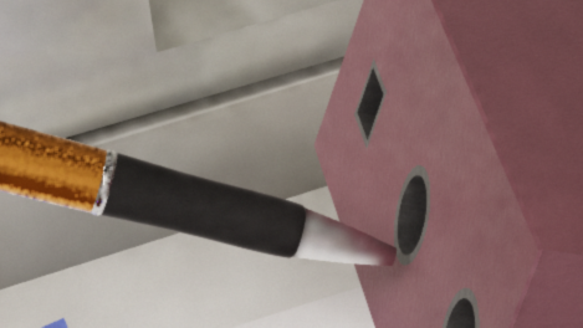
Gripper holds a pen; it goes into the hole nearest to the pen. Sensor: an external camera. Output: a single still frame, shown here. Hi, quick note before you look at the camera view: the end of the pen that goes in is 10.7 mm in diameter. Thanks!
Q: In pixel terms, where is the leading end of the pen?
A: (393, 256)

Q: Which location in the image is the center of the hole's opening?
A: (411, 215)

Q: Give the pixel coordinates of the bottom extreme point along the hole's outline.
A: (405, 255)

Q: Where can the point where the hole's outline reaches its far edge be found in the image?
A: (398, 213)

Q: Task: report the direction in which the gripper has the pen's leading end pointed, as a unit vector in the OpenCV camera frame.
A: [0.96, 0.25, 0.09]

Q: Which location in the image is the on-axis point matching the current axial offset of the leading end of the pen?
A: (392, 212)

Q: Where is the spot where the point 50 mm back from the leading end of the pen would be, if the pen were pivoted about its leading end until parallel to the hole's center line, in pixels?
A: (133, 215)

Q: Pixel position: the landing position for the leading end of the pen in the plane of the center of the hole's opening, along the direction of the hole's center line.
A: (413, 260)

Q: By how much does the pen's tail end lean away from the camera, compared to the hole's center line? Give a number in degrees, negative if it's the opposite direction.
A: 8.9

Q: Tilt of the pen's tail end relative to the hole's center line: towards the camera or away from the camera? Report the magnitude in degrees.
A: away, 8.9°

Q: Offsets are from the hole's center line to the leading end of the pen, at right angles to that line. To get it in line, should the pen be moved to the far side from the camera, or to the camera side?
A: To the far side from the camera, 4.7 mm.

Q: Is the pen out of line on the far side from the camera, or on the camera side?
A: On the camera side, 4.7 mm.

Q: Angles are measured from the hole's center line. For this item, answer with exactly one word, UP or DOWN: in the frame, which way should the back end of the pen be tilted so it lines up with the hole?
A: DOWN

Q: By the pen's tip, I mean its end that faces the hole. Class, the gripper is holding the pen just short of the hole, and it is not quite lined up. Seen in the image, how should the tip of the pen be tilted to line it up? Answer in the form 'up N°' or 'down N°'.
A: up 5.3°

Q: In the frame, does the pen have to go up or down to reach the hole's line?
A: It has to go up in the frame.
